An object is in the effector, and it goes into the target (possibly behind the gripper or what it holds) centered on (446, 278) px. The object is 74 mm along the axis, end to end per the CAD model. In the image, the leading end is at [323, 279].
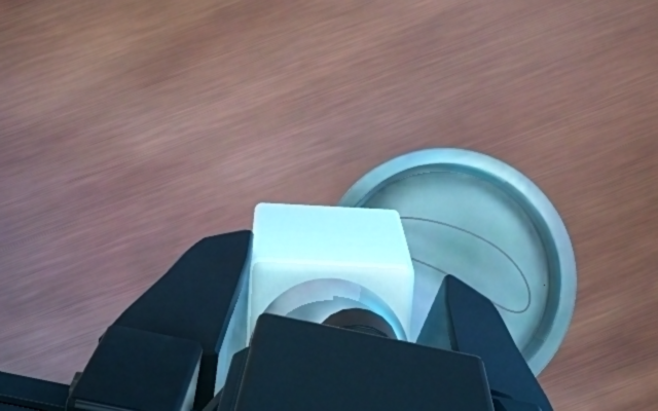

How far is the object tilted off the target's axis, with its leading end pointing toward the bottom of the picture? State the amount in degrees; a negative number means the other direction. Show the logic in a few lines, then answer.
Leading end at [323, 279]
30 mm back along its center line: [325, 308]
If it were straight, that would be at [325, 283]
The difference has a component of 25.2 px toward the bottom of the picture
At about 4.91 px/mm, that's 25.2 / 4.91 = 5.1 mm
Its rear end leans asin(5.1 / 30) = 10° that way, so its leading end points toward the top of the picture
=> -10

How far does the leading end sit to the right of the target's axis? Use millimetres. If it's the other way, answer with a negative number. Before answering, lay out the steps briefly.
Leading end at [323, 279], target at [446, 278]
Gap along the axis ≈ 4.4 mm
Pushed straight in, it lands at [323, 279]
Its miss has a component of 123.1 px to the left
Scale that way ≈ 3.97 px/mm
Offset = 123.1 / 3.97 = 31.0 mm
=> -31.0

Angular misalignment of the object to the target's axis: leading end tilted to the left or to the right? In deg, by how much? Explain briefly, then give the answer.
Leading end at [323, 279]
30 mm back along its center line: [325, 308]
If it were straight, that would be at [325, 283]
The difference has a component of 0.1 px to the left
At about 4.89 px/mm, that's 0.1 / 4.89 = 0.0 mm
Its rear end leans asin(0.0 / 30) = 0° that way
=> 0 degrees

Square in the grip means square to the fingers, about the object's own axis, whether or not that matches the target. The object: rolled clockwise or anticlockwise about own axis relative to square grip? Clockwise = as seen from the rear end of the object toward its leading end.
anticlockwise

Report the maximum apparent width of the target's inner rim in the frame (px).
233

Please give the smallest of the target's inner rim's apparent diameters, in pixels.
228

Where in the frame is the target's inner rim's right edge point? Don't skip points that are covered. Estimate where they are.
[561, 278]

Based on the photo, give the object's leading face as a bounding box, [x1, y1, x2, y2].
[249, 201, 398, 355]

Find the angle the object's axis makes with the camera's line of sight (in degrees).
11

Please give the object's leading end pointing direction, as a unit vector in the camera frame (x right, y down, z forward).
[-0.02, -0.10, 0.99]
